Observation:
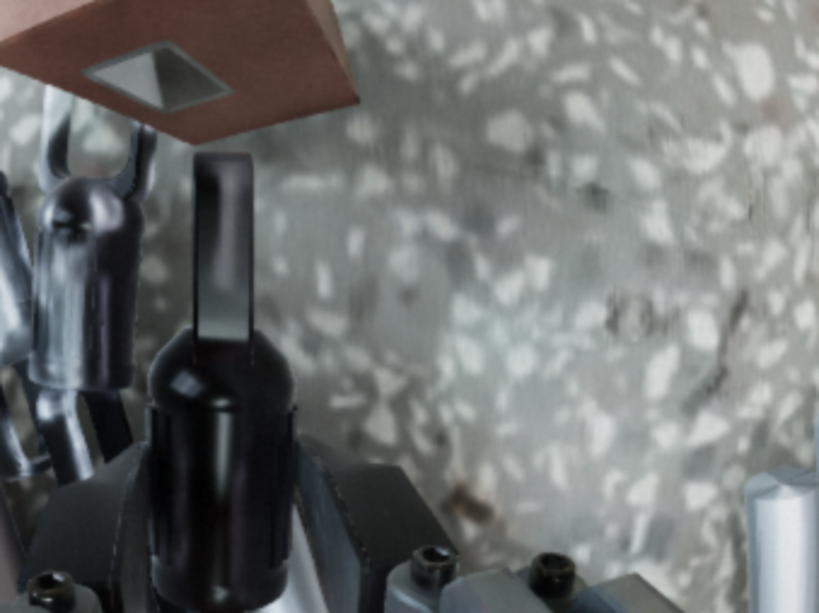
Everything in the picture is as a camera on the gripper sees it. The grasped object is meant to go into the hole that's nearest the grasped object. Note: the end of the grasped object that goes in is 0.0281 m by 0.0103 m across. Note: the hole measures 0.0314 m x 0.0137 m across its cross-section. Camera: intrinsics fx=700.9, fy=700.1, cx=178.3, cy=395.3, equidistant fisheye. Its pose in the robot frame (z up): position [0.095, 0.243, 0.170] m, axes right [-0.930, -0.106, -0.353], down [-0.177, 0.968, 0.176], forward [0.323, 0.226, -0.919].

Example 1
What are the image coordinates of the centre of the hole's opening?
(164, 82)
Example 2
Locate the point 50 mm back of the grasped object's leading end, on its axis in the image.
(215, 428)
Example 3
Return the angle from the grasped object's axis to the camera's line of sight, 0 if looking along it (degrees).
83°
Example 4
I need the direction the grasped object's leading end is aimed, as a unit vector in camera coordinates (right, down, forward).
[0.02, -0.98, -0.22]
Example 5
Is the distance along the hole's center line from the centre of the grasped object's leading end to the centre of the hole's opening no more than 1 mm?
No
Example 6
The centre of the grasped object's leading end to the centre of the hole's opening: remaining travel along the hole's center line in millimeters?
15 mm
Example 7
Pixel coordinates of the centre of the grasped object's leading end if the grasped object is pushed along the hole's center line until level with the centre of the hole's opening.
(204, 77)
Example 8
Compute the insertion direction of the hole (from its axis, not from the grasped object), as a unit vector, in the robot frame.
[0.33, -0.95, 0.00]
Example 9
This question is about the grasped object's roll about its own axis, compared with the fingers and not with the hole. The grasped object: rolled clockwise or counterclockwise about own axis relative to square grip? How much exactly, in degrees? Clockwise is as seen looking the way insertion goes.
Counterclockwise, 2°
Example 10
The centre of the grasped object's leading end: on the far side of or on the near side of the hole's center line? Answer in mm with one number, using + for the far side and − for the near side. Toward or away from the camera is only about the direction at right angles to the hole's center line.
2
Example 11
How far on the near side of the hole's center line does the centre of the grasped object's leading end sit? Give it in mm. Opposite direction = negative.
-2
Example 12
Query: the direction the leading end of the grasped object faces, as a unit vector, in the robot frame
[0.09, -1.00, 0.02]
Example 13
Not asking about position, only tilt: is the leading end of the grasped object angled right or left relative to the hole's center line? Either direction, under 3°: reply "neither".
Right
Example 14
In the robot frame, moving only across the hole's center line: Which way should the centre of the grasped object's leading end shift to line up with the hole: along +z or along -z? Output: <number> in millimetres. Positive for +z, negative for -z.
4
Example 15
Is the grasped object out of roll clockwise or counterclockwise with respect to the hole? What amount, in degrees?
Clockwise, 18°
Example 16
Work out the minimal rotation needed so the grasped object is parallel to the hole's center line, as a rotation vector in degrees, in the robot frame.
[1, 0, 14]
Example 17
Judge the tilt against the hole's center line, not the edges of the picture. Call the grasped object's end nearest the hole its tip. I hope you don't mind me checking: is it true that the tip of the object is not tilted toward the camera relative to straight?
No
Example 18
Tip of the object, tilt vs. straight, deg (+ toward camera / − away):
5°
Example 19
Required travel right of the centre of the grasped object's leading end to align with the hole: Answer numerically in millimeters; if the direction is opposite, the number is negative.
-7
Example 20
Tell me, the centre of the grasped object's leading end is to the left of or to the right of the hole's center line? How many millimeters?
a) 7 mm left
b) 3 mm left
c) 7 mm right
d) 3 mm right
c
